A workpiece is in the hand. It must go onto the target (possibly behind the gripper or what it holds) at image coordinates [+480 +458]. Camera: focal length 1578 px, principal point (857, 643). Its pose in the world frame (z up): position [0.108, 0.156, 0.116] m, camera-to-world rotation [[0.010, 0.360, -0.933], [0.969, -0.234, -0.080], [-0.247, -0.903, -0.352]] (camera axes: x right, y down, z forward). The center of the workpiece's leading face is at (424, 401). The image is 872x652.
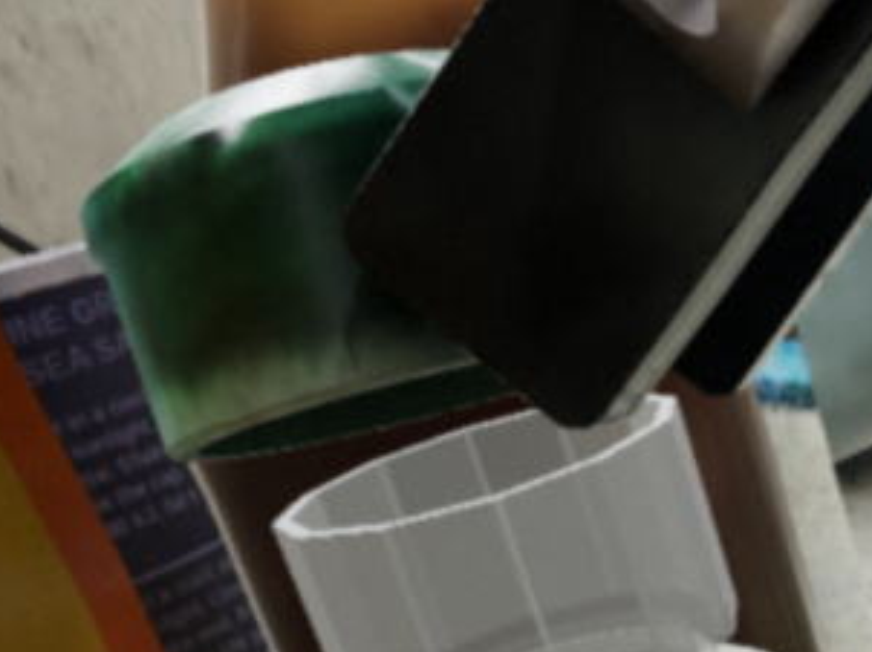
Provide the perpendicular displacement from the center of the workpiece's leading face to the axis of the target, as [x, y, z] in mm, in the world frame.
[-0.4, 2.6, 0.0]
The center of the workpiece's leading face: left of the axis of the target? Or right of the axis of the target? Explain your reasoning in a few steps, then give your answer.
Leading end at (424, 401), target at (480, 458)
Gap along the axis ≈ 5.6 mm
Pushed straight on, it lands at (448, 467)
Its miss has a component of 32.9 px left
Scale that way ≈ 12.53 px/mm
Offset = 32.9 / 12.53 = 2.6 mm
Answer: left
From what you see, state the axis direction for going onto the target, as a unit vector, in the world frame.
[0.00, 0.00, -1.00]
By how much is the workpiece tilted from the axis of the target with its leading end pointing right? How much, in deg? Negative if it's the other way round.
-2
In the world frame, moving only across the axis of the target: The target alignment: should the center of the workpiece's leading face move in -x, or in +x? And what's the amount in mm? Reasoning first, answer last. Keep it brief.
Move right ≈ 2.6 mm, along [-0.29, 0.96, 0.00]
Move away from the camera ≈ -0.4 mm, along [-0.96, -0.29, 0.00]
x: 2.6 × -0.29 + -0.4 × -0.96 = -0.4 mm
Answer: -x, 0.4 mm
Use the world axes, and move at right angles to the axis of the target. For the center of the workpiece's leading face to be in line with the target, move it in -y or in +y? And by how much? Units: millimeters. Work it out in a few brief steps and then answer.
Move right ≈ 2.6 mm, along [-0.29, 0.96, 0.00]
Move away from the camera ≈ -0.4 mm, along [-0.96, -0.29, 0.00]
y: 2.6 × 0.96 + -0.4 × -0.29 = 2.6 mm
Answer: +y, 2.6 mm
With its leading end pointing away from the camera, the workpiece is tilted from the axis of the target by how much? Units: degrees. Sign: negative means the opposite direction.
-13
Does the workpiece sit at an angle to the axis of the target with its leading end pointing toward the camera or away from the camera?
toward
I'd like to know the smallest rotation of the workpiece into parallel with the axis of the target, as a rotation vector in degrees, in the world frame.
[-2, 13, 0]
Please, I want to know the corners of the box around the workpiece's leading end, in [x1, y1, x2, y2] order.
[171, 331, 661, 469]
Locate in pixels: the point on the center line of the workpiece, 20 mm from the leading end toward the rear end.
(345, 153)
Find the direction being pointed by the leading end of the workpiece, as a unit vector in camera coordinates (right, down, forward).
[0.27, 0.95, 0.13]
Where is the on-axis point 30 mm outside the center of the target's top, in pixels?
(347, 80)
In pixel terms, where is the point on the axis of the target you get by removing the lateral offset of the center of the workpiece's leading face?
(457, 392)
